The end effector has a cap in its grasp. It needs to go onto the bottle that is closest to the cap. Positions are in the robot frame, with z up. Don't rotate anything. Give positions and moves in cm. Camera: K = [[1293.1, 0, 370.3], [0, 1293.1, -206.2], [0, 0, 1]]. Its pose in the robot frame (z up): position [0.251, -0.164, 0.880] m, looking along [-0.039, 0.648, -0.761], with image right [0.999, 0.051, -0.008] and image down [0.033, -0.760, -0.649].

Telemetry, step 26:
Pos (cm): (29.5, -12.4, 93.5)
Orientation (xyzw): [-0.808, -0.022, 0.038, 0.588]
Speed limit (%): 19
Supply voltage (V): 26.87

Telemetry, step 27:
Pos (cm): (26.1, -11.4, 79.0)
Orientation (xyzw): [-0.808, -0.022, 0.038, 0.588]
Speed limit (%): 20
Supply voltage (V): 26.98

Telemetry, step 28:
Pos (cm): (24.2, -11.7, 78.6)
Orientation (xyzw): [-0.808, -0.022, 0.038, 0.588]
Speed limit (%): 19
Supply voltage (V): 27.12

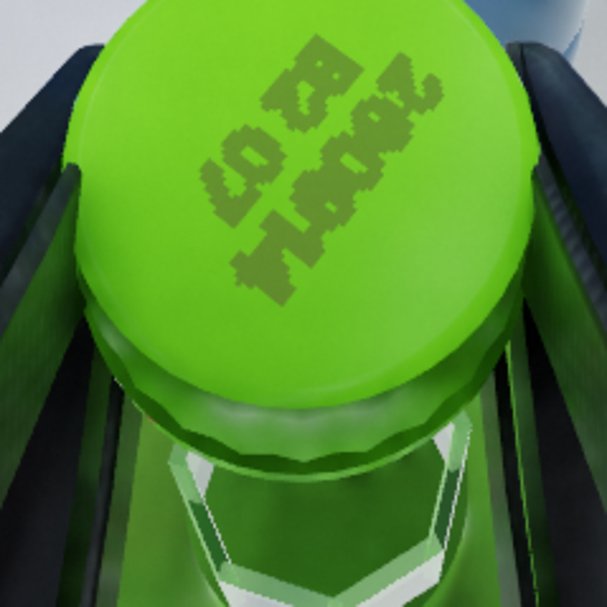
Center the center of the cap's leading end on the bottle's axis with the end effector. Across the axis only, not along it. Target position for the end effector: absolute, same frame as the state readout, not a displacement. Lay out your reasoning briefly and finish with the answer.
Now at (24.2, -11.7, 78.6)
Move by (0.1, -0.8, 0.0)
x: 24.2 + 0.1 = 24.3
y: -11.7 - 0.8 = -12.5
z: 78.6 + 0.0 = 78.6
=> (24.3, -12.5, 78.6)
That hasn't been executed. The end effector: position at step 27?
(26.1, -11.4, 79.0)
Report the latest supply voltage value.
27.12 V
